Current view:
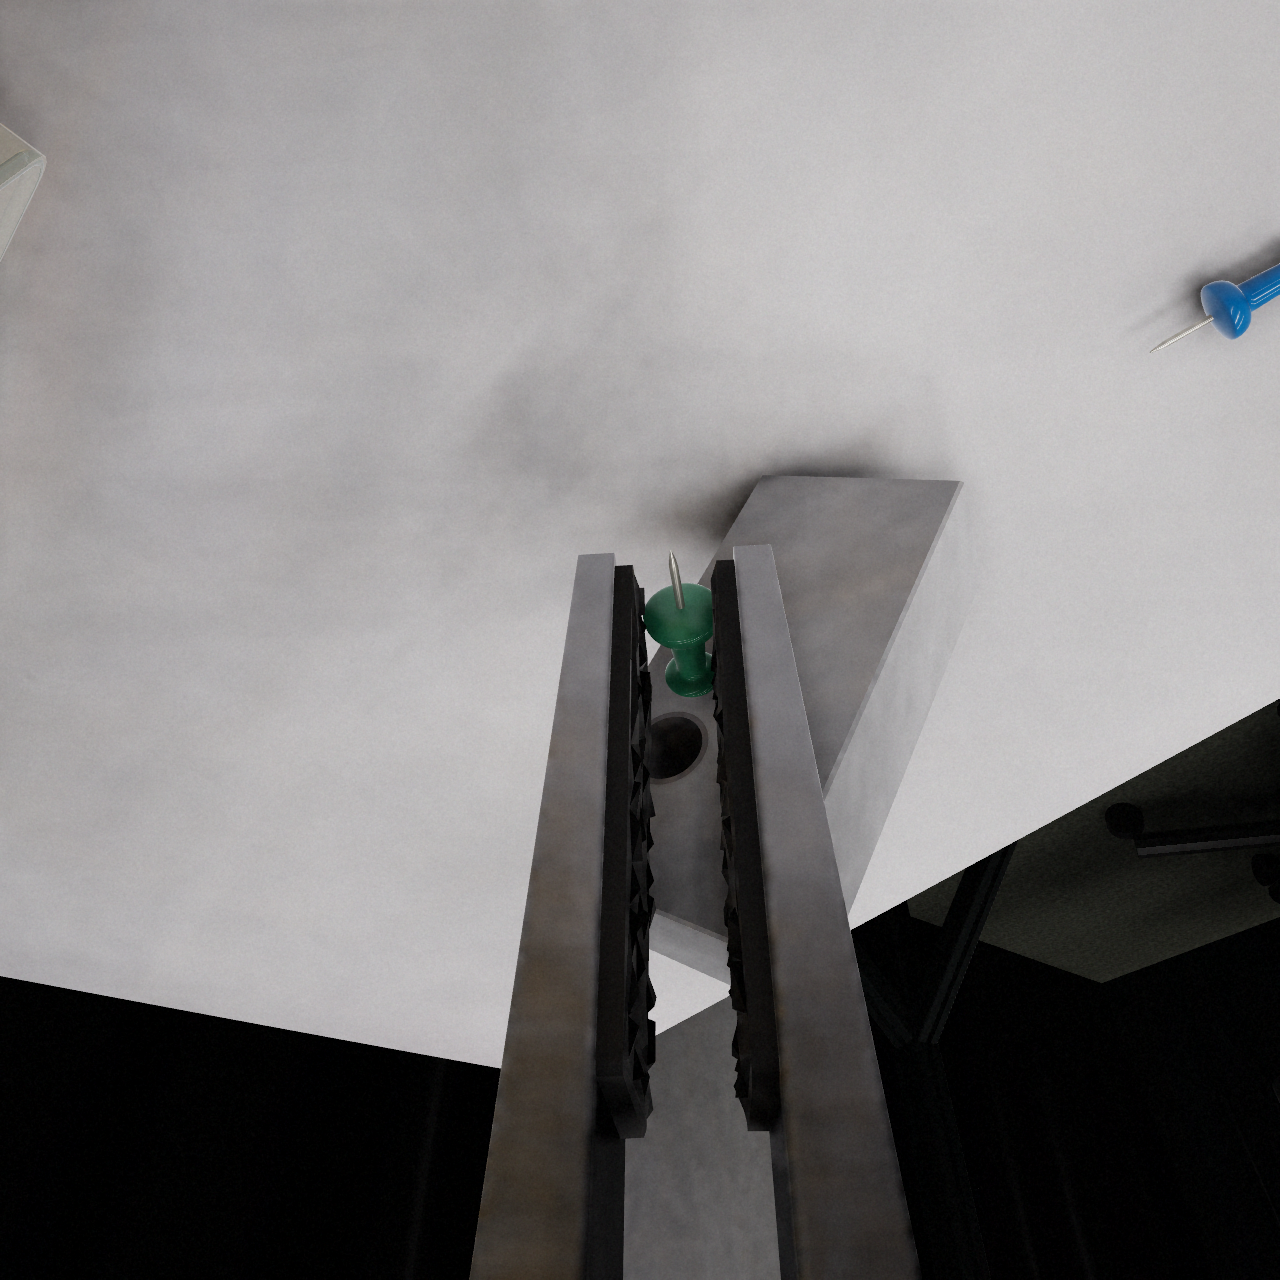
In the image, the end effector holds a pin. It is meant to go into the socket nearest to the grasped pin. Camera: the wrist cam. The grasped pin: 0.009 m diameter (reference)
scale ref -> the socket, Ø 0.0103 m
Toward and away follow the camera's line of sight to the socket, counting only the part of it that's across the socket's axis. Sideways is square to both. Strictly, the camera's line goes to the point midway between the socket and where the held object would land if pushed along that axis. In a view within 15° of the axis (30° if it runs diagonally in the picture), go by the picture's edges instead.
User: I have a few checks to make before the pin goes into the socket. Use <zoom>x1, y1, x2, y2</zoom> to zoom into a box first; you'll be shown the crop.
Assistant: <zoom>520, 400, 920, 800</zoom>
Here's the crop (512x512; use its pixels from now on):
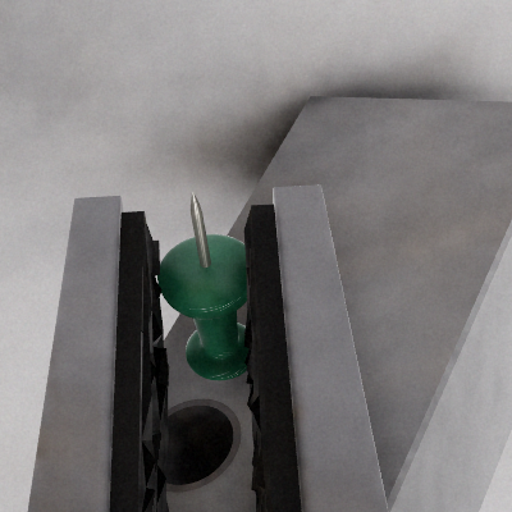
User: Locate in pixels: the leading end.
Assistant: (221, 352)
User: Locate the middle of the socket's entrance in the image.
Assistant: (189, 444)
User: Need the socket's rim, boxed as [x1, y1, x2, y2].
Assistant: [146, 405, 233, 484]
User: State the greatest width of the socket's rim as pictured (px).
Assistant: 94 px
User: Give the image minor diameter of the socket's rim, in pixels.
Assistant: 71 px
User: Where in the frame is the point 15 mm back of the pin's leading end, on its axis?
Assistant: (202, 249)
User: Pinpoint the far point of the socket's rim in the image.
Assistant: (171, 414)
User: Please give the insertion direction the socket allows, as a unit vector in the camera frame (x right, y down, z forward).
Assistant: [0.39, 0.63, 0.67]
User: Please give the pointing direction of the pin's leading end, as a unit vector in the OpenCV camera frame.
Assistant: [0.16, 0.63, 0.76]
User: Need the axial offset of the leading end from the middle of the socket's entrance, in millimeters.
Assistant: 14.8 mm
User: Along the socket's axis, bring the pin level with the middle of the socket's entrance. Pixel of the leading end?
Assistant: (270, 436)
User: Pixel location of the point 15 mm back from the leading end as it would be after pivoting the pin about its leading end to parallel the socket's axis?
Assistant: (162, 249)
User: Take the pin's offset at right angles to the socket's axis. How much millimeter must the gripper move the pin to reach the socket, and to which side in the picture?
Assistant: 7.9 mm to the left
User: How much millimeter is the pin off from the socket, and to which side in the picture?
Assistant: 7.9 mm to the right
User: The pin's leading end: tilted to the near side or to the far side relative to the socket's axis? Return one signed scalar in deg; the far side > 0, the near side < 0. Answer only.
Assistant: 9
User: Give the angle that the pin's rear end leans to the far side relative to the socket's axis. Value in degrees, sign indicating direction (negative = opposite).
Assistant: -9
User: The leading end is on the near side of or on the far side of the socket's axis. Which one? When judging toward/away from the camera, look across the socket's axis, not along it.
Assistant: near side
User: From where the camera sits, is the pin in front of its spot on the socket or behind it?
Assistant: in front
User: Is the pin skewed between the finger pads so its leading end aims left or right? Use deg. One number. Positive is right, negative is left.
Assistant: 4
